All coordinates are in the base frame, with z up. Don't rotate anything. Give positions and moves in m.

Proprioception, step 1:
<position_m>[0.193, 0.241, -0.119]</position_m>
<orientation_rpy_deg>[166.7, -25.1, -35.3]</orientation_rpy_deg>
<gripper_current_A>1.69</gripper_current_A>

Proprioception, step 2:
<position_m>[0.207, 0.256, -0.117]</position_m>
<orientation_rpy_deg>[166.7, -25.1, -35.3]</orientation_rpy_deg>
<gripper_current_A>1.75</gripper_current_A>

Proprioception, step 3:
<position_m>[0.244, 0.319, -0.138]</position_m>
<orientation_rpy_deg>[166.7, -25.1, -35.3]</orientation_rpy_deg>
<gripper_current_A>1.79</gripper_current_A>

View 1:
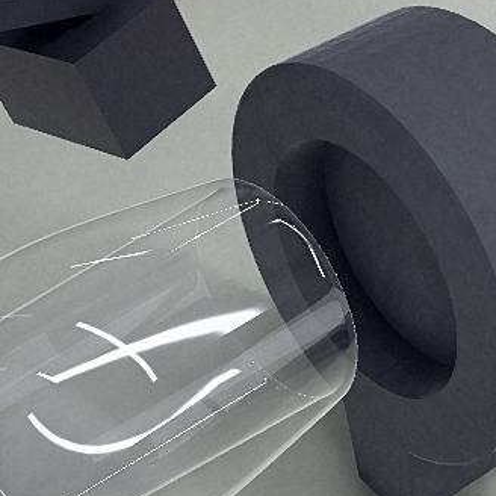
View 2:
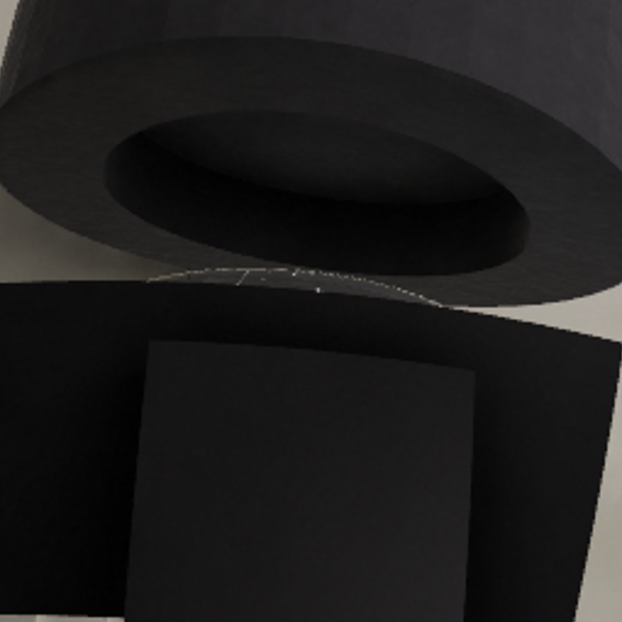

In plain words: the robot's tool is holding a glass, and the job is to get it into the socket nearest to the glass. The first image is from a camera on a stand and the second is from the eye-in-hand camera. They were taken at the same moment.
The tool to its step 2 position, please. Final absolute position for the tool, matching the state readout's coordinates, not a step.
[0.207, 0.256, -0.117]
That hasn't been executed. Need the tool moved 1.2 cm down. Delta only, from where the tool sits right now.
[0.000, 0.000, -0.012]
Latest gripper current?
1.79 A
